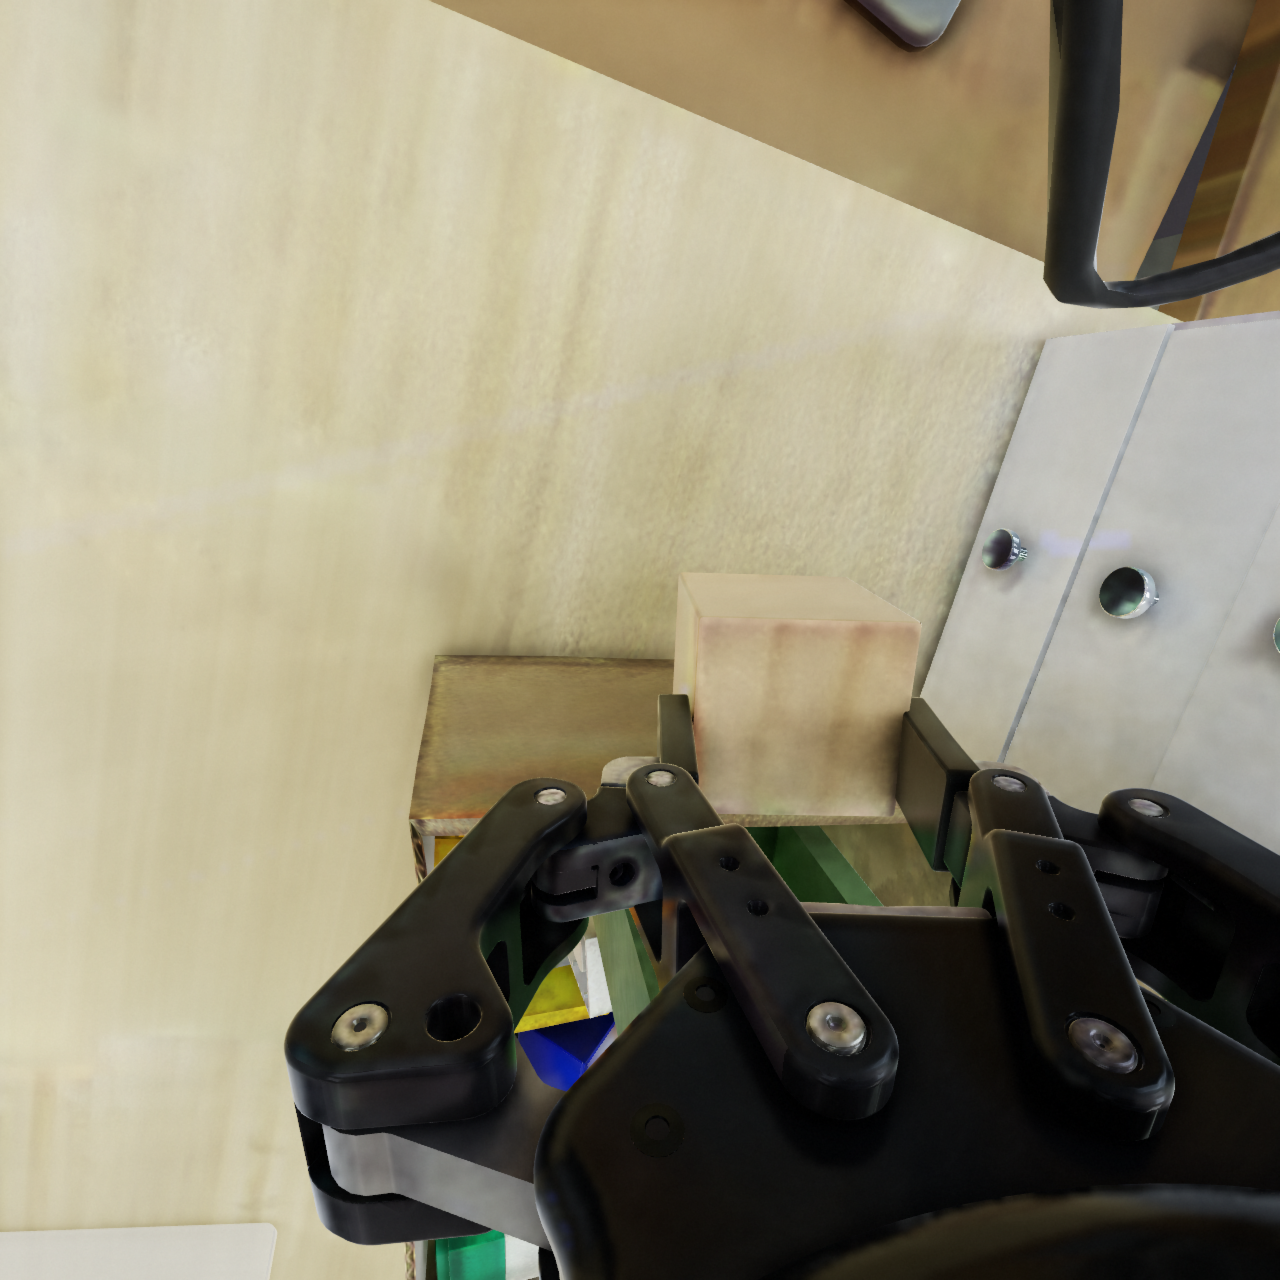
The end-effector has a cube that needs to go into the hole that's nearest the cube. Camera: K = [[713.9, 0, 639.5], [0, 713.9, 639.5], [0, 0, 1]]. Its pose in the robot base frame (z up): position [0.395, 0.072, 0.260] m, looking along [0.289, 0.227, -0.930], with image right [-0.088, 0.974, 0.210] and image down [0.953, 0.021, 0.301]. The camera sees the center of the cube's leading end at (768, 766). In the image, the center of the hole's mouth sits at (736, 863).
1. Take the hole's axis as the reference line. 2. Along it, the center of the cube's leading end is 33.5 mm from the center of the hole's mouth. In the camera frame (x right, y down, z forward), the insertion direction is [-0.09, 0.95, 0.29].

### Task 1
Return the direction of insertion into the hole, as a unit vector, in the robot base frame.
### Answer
[1.00, 0.00, 0.00]
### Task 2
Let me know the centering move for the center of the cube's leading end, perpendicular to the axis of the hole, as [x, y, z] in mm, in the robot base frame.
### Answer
[0.0, -2.4, -6.0]
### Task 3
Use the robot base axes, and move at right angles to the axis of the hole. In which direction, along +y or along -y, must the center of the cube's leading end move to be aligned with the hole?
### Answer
-y
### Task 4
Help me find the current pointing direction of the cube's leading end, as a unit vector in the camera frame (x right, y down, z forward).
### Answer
[-0.03, 0.96, 0.27]
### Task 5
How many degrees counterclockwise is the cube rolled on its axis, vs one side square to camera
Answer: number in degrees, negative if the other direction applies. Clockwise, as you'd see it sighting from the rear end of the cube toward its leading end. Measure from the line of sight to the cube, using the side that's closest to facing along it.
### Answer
14
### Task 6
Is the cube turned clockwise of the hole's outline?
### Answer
Yes.
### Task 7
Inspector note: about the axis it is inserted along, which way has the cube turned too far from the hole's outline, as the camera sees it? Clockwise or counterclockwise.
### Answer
clockwise
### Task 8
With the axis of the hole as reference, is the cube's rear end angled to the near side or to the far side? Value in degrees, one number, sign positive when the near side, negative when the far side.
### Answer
0
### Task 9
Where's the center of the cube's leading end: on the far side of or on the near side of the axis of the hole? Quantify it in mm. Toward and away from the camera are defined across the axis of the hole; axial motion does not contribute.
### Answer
near side, 4.4 mm
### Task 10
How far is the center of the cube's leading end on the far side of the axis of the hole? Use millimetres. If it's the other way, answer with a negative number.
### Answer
-4.4
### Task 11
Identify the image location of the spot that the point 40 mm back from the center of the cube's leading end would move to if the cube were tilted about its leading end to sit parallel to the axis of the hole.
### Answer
(791, 619)
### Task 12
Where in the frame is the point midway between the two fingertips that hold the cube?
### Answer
(786, 726)
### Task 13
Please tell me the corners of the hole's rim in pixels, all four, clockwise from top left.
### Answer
(633, 816), (780, 812), (860, 921), (675, 933)
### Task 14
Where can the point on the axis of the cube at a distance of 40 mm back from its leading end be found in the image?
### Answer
(782, 618)
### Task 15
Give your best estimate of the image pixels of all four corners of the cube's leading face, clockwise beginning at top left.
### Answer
(670, 726), (830, 729), (895, 818), (687, 814)
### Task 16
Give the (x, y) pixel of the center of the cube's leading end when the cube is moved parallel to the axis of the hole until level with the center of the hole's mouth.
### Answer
(751, 876)
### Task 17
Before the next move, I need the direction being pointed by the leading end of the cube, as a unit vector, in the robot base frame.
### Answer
[1.00, 0.05, 0.03]
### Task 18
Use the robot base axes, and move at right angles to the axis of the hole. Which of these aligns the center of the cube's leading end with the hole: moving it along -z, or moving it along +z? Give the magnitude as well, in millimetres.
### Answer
-z, 6.0 mm
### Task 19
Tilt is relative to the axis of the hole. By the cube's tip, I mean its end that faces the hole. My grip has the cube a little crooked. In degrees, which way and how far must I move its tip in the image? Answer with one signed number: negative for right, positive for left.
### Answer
3°
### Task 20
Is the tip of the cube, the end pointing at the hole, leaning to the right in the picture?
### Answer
Yes
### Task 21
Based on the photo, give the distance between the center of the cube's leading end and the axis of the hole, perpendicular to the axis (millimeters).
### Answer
6.4 mm
